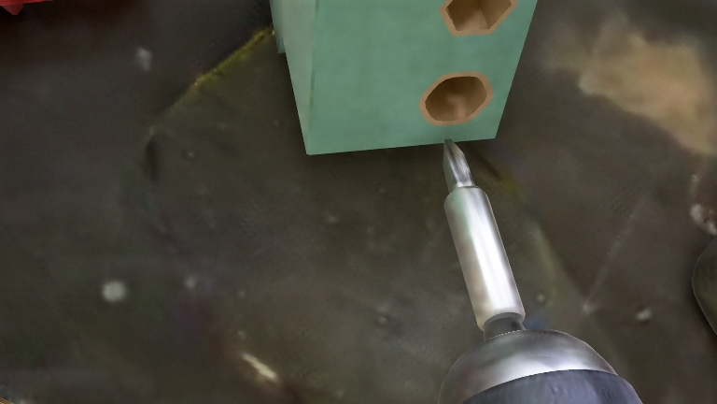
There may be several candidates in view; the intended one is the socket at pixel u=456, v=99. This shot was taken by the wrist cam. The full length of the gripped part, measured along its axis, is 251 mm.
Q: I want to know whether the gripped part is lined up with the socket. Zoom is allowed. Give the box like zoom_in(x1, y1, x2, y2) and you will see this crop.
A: zoom_in(320, 70, 550, 300)
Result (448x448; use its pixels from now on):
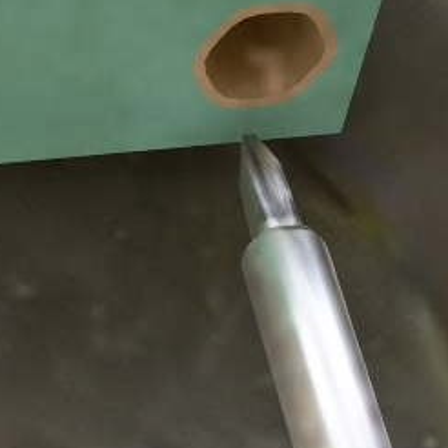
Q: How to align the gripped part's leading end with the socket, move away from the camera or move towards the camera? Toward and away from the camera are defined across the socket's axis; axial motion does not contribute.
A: Towards
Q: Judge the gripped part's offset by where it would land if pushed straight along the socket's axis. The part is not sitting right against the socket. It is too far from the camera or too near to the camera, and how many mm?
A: Too far from the camera, by 9 mm.
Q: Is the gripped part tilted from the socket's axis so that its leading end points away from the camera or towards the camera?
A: Away
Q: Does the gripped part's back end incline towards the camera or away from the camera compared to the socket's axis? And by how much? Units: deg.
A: Towards, 4°
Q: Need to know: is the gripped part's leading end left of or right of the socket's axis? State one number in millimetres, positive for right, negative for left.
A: -5
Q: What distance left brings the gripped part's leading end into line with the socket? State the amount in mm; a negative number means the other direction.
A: -5
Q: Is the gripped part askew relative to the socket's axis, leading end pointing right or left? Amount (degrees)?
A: Right, 1°
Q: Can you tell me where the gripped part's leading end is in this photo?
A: (247, 135)
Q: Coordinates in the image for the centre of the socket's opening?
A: (265, 56)
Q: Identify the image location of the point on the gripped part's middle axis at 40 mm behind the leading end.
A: (334, 412)
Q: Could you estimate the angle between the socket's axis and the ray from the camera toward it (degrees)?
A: 49°
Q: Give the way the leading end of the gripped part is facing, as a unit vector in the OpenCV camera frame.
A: [-0.16, -0.75, 0.64]
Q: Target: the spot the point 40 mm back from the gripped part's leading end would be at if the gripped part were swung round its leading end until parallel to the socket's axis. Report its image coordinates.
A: (345, 423)
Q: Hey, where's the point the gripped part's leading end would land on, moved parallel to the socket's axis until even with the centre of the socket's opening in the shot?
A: (242, 121)
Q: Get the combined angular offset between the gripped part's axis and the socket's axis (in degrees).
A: 4°
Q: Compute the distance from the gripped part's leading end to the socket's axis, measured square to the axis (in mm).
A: 11 mm
